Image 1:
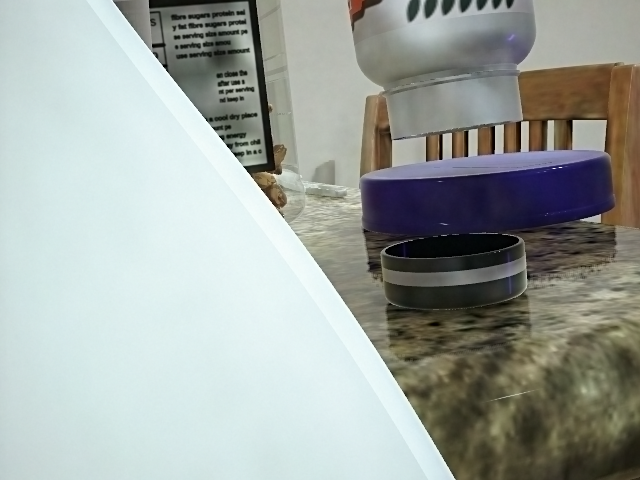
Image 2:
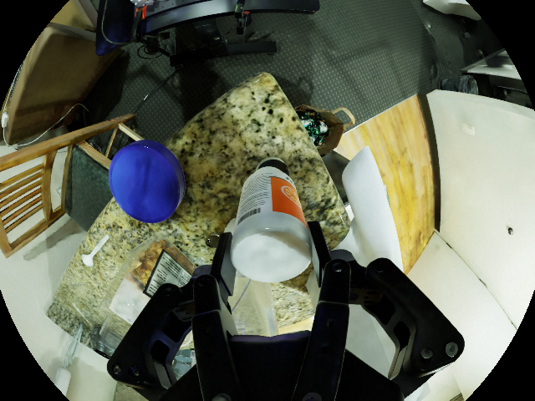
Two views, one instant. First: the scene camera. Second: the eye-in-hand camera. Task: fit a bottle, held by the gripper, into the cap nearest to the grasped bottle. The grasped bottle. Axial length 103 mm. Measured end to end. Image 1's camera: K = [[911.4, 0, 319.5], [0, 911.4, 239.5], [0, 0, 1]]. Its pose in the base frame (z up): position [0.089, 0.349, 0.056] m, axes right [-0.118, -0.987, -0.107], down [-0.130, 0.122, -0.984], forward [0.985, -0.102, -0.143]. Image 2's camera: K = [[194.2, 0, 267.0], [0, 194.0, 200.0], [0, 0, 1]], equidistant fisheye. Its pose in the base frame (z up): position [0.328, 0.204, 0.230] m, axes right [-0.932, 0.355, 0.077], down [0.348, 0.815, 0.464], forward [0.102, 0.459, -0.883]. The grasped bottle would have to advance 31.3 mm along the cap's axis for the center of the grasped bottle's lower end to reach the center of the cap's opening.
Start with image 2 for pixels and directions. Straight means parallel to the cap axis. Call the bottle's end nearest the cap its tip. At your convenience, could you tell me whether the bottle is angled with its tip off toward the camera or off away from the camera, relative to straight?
Toward

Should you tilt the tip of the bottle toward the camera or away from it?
away
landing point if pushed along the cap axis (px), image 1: [466, 239]
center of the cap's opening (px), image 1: [451, 245]
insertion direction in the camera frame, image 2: [-0.08, -0.46, 0.88]
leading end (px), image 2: [268, 183]
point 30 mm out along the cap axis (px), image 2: [275, 185]
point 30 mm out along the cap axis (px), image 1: [441, 137]
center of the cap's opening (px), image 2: [272, 175]
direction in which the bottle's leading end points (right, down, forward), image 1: [0.15, 0.99, 0.07]
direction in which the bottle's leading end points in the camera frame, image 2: [-0.01, -0.51, 0.86]

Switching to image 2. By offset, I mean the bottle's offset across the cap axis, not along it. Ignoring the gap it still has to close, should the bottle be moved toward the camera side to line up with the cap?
No

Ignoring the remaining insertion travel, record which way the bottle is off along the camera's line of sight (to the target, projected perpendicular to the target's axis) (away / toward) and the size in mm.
Toward, 5.2 mm

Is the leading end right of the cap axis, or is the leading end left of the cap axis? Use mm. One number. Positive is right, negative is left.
-6.7
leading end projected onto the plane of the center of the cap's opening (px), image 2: [266, 173]
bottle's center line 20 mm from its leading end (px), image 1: [447, 59]
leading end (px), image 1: [456, 130]

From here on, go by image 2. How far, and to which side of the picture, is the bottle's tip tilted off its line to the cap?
4° to the right

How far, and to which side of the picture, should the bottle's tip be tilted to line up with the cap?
4° to the left

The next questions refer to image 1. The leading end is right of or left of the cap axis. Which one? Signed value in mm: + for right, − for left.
4.3
